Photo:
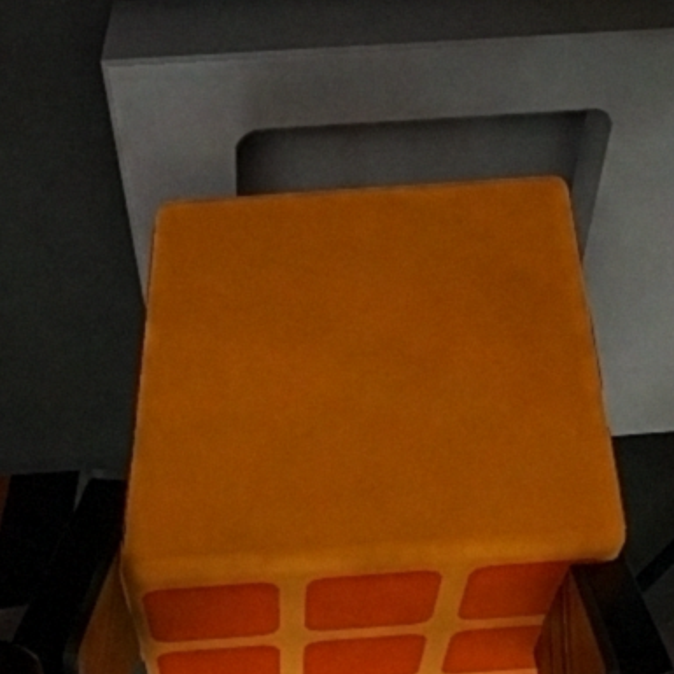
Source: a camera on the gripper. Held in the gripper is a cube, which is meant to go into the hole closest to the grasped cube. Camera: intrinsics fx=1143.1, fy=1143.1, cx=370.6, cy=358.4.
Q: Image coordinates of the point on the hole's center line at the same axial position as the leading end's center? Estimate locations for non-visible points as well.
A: [421, 325]
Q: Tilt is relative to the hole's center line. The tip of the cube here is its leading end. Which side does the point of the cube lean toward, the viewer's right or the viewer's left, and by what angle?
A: The viewer's right, 3°
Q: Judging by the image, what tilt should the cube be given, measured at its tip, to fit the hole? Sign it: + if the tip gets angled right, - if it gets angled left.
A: -3°
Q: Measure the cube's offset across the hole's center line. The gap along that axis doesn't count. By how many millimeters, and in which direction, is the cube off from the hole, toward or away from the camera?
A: 6 mm toward the camera
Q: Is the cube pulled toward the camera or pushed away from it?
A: pulled
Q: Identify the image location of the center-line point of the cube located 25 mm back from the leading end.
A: [363, 443]
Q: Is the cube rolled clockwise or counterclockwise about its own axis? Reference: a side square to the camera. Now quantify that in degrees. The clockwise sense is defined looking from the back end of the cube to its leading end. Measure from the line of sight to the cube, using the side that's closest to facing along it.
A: 1° clockwise
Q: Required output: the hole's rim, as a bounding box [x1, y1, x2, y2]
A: [208, 107, 610, 411]
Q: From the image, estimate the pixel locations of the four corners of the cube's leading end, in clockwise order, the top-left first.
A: [130, 196], [560, 168], [526, 390], [190, 413]
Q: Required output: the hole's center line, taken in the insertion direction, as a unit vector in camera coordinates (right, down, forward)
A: [-0.09, -0.63, 0.77]
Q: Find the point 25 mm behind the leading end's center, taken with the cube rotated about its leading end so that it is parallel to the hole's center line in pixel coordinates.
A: [367, 413]
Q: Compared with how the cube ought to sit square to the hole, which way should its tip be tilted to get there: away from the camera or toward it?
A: Away from the camera
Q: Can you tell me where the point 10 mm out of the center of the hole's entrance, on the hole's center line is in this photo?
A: [418, 308]
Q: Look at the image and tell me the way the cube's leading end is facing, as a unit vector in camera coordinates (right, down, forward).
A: [-0.07, -0.81, 0.59]
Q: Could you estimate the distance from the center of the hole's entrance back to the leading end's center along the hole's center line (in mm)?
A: 15
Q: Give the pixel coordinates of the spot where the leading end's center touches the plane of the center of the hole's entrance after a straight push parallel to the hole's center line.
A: [346, 253]
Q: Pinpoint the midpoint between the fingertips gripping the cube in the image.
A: [344, 543]
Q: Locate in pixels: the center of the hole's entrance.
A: [411, 272]
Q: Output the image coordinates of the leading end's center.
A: [353, 305]
